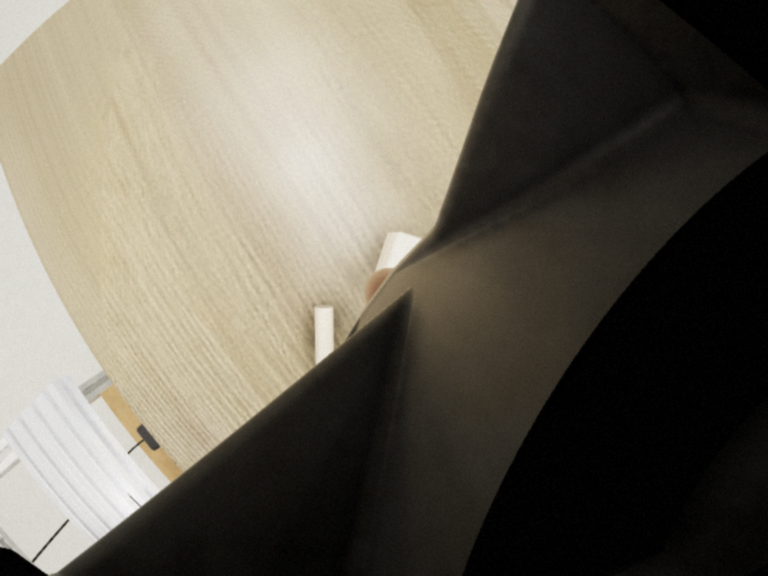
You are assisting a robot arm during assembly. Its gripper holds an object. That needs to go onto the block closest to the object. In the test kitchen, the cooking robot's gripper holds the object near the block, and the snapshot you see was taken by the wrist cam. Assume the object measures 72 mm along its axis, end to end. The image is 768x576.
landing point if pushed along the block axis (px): (379, 284)
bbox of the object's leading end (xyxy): [363, 267, 412, 316]
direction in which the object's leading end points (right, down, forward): [-0.14, -0.14, 0.98]

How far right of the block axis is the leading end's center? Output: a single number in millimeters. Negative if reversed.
-17.9

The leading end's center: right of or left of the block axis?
left
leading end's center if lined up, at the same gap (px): (437, 280)

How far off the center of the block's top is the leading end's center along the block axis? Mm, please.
Hard to tell from nearly end-on: about 9 to 27 mm. A look from the side would help.
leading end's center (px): (388, 291)

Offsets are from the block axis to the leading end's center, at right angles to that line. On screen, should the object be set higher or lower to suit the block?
higher
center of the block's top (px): (421, 274)
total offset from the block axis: 18.2 mm
